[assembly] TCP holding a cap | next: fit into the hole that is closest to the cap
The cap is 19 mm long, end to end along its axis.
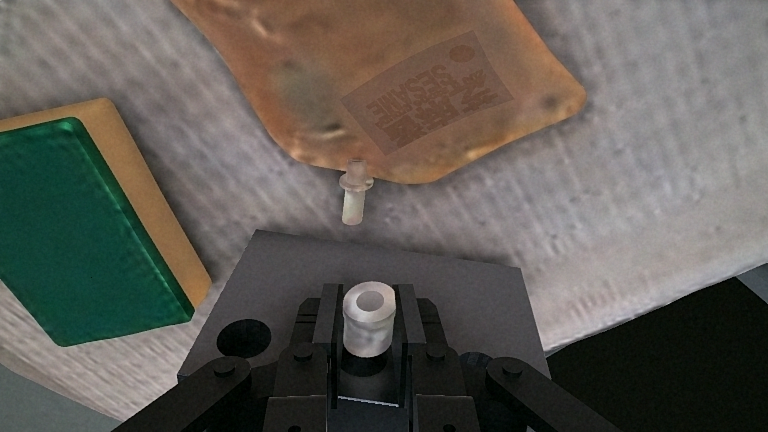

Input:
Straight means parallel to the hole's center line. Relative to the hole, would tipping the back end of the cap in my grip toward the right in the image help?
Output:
Yes
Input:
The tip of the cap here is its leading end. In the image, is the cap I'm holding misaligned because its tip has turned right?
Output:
Yes
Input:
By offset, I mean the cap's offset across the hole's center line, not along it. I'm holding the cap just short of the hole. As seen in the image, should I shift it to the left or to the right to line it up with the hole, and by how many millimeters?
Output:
To the left, 0.9 mm
